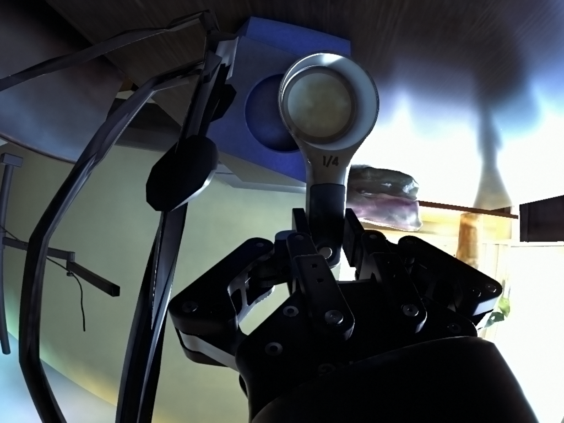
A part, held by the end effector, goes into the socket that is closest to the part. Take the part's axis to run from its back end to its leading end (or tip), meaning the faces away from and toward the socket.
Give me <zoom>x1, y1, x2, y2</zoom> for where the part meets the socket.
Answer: <zoom>180, 0, 410, 230</zoom>
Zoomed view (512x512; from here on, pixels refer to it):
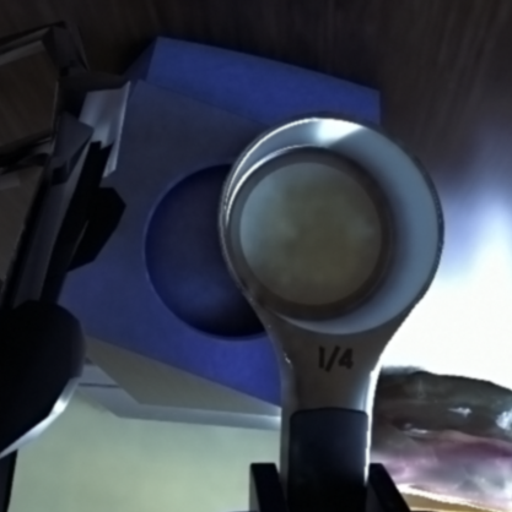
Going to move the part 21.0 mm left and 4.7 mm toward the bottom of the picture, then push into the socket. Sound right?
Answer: No. Tilt the part's back end 4° left and 2° toward the bottom of the picture, pivoting on its leading end. Then make that move, and push it straight in.
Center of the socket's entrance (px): (237, 248)
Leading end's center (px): (312, 233)
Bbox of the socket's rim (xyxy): [142, 157, 329, 340]
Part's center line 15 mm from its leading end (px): (327, 228)
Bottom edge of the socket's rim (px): (237, 341)
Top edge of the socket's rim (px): (237, 157)
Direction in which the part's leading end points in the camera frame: [-0.13, -0.29, 0.95]
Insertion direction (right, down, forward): [-0.06, -0.33, 0.94]
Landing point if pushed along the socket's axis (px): (308, 234)
